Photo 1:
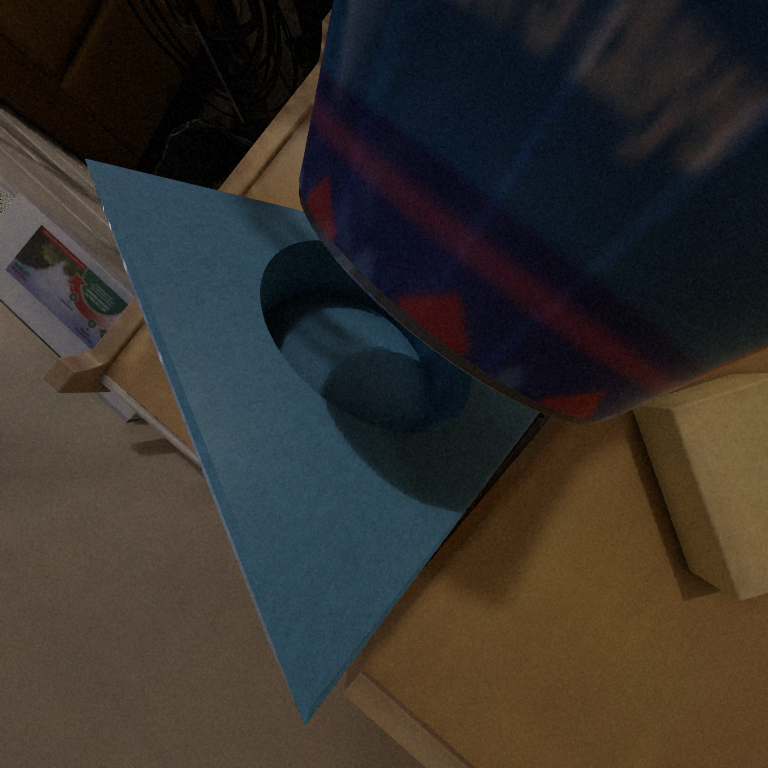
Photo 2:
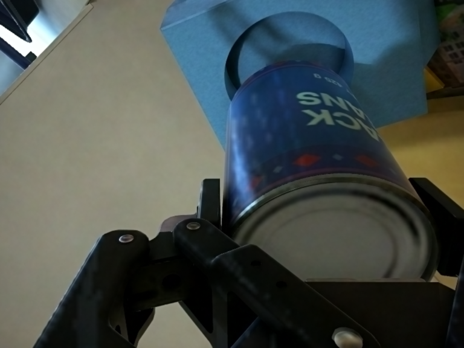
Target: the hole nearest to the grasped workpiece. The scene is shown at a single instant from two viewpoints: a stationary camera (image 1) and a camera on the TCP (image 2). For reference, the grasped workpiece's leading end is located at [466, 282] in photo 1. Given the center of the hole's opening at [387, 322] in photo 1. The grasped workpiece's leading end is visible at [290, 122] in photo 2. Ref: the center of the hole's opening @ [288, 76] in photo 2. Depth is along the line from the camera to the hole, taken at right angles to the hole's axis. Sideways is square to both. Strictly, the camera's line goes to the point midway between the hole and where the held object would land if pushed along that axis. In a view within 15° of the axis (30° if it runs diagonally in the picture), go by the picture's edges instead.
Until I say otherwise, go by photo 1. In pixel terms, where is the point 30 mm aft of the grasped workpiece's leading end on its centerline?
[612, 95]

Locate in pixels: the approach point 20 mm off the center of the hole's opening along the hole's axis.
[424, 275]

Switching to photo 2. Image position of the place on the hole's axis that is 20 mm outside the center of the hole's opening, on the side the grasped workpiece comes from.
[291, 93]

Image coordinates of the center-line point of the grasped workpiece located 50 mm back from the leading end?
[302, 169]

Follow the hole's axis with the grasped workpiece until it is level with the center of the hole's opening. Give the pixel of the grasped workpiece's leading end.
[286, 96]

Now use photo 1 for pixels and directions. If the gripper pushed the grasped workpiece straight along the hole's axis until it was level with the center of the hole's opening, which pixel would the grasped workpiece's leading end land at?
[396, 355]

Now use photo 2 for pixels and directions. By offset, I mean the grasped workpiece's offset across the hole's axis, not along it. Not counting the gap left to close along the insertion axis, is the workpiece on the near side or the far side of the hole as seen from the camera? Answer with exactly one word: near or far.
far

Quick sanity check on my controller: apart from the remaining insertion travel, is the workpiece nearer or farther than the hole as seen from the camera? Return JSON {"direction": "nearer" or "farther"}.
{"direction": "farther"}

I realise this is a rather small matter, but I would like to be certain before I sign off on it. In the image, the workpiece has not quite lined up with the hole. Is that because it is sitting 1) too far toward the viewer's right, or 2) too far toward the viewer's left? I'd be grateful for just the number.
2

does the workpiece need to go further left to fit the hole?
no

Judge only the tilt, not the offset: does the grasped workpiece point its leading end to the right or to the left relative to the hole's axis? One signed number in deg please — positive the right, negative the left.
-2

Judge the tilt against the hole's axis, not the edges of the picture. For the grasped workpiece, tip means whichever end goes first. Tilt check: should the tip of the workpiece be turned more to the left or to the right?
right

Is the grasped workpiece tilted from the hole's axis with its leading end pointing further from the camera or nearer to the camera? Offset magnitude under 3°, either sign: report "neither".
Further

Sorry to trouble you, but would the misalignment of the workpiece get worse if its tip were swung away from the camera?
Yes

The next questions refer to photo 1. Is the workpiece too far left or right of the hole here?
right
